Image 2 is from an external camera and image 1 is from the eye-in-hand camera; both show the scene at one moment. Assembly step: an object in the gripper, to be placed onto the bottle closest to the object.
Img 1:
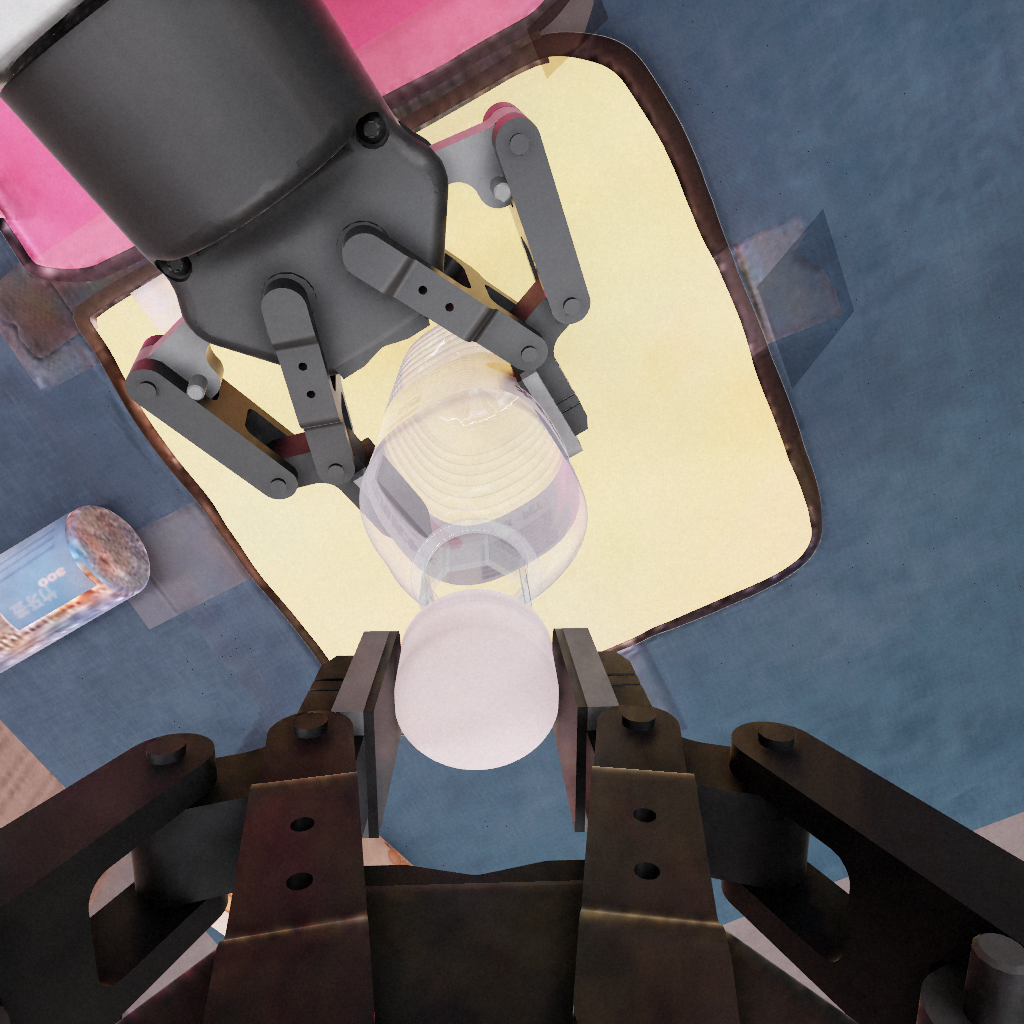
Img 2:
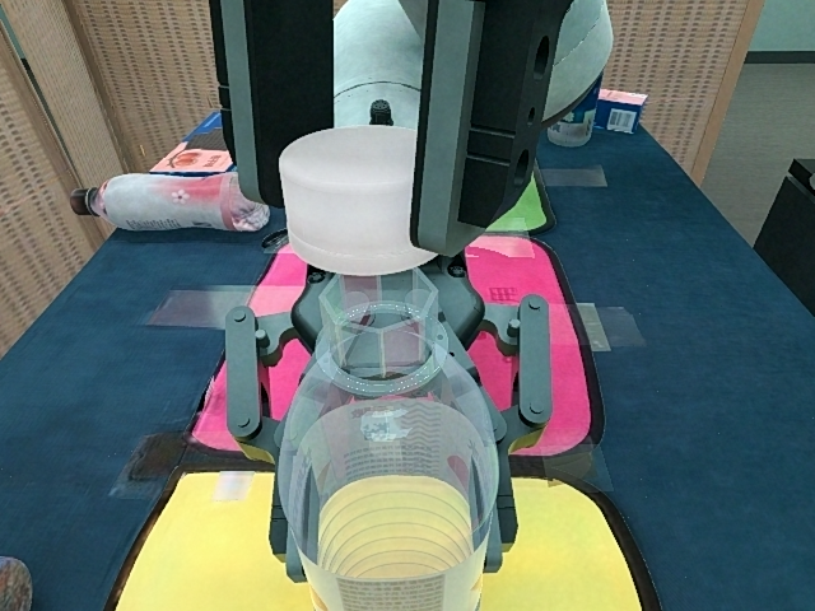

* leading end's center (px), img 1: (476, 657)
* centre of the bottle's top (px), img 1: (477, 610)
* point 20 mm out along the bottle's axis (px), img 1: (477, 661)
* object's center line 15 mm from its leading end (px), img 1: (476, 699)
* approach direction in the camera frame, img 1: [-0.05, -0.40, 0.92]
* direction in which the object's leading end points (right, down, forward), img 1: [-0.04, -0.36, 0.93]
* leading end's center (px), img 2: (369, 232)
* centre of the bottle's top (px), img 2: (378, 293)
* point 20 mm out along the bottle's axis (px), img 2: (373, 213)
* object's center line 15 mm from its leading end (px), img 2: (366, 160)
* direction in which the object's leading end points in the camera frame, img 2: [0.00, 0.80, 0.59]
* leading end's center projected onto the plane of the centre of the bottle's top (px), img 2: (374, 296)
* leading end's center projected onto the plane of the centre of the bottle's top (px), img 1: (476, 616)

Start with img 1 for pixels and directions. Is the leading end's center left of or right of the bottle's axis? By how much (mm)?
0 mm

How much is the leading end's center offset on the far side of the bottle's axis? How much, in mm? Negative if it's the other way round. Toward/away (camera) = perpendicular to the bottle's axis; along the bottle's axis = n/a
2

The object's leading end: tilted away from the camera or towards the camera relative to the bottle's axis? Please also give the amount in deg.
away, 3°

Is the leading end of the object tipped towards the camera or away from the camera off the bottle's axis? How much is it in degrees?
away, 3°

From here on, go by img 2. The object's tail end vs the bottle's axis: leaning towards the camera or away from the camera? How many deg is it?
away, 2°
